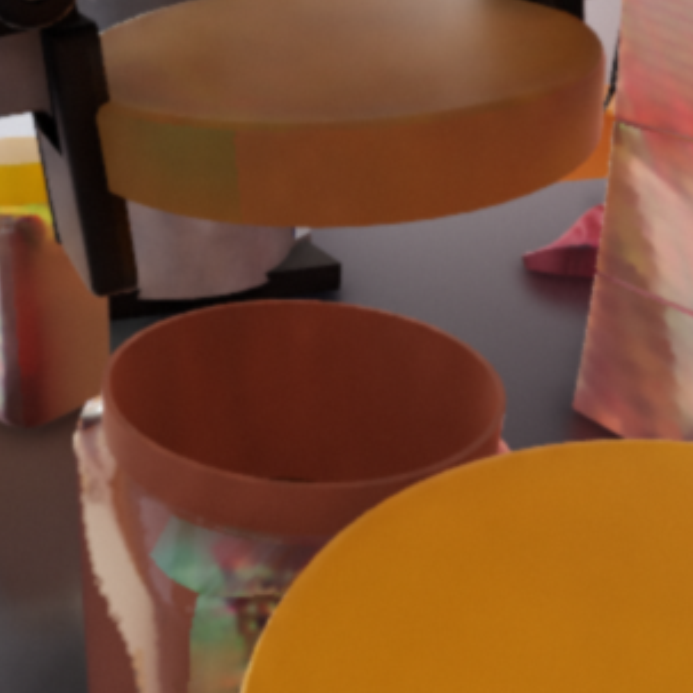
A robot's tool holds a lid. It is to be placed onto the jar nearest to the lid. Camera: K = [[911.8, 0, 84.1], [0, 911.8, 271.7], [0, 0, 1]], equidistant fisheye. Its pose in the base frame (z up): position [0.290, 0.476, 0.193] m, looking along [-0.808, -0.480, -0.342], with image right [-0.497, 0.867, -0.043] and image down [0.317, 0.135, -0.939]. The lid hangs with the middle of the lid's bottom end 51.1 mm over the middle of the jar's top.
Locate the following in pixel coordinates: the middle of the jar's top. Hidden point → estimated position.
[304, 375]
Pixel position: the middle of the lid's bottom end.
[335, 107]
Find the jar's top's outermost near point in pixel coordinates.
[293, 488]
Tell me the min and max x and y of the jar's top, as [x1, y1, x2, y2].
[99, 299, 504, 487]
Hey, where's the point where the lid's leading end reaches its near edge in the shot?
[340, 227]
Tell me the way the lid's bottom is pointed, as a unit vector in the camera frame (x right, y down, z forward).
[0.16, 0.87, 0.47]
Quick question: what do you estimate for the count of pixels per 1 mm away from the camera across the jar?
2.5
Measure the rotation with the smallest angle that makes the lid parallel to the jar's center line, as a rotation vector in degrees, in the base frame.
[-2, -10, 0]
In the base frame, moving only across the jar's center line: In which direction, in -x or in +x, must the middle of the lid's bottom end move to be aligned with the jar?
-x
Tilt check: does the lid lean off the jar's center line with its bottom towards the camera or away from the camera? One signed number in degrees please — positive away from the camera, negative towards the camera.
10
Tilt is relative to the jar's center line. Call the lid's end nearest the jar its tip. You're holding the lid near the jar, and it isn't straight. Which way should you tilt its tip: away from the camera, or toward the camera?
toward
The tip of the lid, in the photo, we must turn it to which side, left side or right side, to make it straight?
left
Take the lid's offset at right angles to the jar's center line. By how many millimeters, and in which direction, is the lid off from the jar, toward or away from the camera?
14.5 mm toward the camera
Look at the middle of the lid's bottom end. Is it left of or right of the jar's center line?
right
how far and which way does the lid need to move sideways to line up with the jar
3.2 mm left
